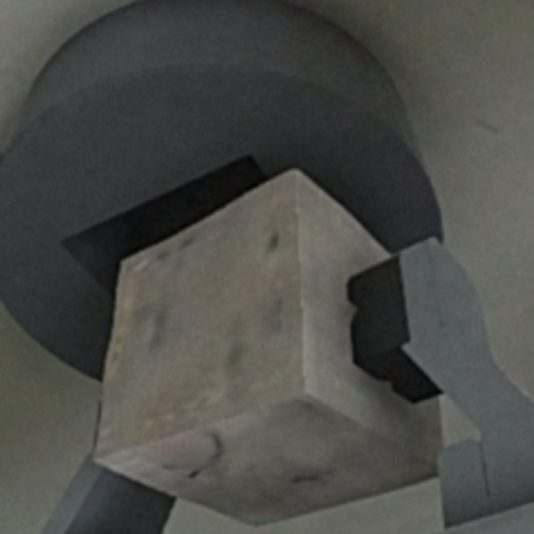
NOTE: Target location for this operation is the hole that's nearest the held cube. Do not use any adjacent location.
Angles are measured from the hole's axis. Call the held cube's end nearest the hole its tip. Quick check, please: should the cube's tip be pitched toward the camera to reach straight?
No

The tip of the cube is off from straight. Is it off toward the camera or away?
toward

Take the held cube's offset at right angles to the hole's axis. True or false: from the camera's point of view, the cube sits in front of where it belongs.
True

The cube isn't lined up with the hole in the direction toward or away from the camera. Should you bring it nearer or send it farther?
Farther

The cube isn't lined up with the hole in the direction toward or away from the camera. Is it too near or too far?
Too near

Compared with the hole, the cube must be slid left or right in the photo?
Left

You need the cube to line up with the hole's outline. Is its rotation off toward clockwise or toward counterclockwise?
It's off toward counterclockwise.

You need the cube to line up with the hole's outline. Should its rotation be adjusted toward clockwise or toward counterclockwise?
It should be adjusted toward clockwise.

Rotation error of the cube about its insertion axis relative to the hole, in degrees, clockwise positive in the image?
-10
